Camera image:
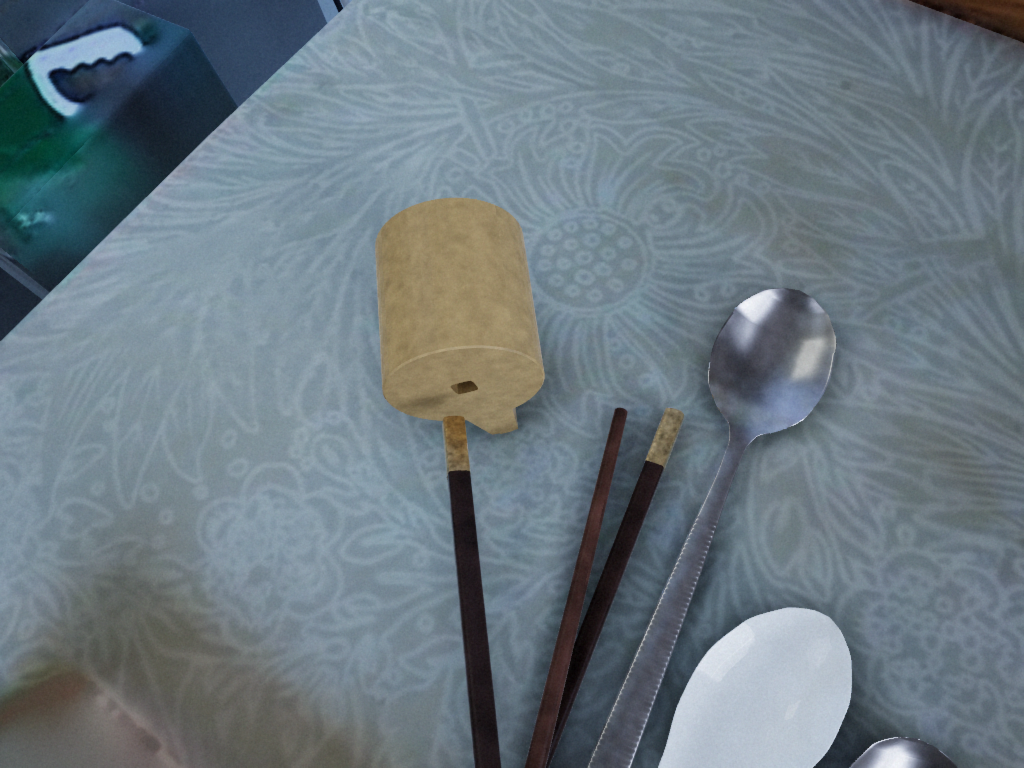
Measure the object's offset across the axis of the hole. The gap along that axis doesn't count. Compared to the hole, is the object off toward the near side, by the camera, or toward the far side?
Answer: Toward the far side, 3.1 mm.
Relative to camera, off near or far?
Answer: Far
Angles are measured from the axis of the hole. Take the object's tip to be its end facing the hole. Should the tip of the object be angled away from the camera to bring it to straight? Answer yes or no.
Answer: no
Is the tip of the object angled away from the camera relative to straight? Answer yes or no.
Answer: yes
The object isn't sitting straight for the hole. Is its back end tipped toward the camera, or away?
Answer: Toward
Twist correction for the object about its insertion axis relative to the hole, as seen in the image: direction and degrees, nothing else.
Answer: counterclockwise 26°
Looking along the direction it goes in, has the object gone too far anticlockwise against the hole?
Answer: No
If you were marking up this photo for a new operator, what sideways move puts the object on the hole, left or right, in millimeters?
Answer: Right, 4.6 mm
